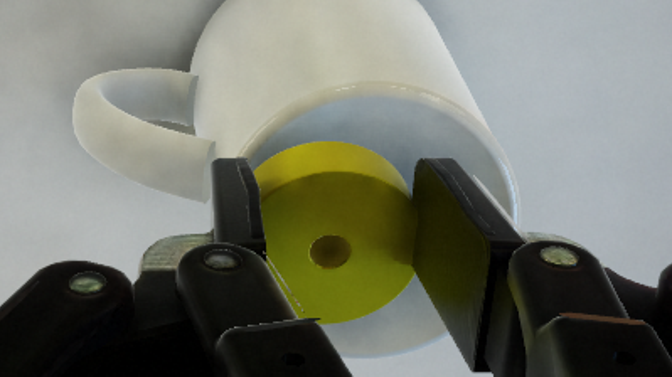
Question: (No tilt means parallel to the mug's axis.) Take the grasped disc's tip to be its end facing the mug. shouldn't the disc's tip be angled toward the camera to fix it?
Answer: no
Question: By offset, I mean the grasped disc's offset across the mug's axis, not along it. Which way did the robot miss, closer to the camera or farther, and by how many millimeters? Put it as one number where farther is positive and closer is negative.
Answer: -10 mm
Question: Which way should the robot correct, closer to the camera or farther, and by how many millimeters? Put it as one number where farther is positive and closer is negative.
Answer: +10 mm
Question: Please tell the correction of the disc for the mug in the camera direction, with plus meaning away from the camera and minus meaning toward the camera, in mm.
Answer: +10 mm
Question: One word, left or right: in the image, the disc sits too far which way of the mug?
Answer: left
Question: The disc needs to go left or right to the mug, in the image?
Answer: Right
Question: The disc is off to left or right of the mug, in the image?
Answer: Left
